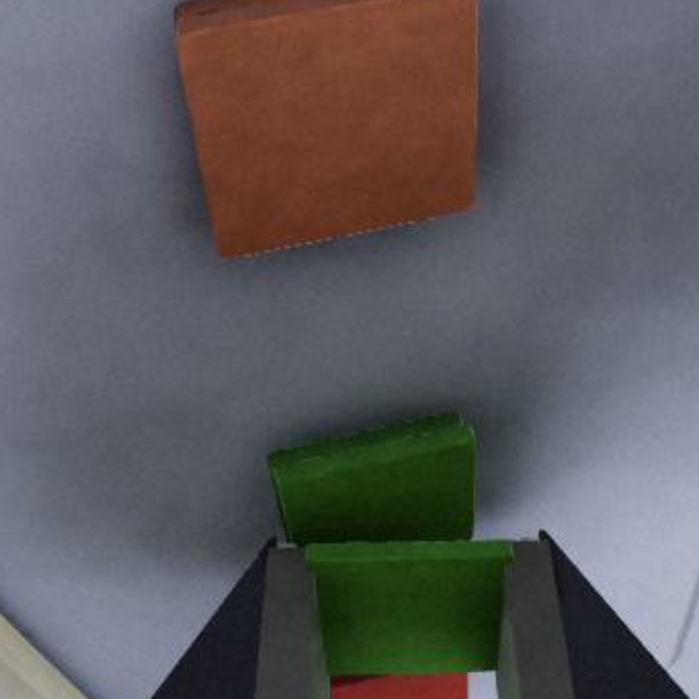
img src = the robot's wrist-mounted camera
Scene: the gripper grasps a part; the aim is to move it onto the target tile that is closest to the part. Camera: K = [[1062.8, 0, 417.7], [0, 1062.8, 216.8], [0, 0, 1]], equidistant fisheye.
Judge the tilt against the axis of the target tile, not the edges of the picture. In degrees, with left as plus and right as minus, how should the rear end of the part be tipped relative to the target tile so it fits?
-11°
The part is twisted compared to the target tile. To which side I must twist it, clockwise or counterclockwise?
Counterclockwise
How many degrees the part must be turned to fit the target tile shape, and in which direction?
4° counterclockwise
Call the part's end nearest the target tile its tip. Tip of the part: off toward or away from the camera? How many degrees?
Away, 13°
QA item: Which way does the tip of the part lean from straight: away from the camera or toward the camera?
The tip leans 13° away from the camera.
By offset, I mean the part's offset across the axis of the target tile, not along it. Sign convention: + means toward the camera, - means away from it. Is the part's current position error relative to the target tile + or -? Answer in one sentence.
The error is -.
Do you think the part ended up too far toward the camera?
No
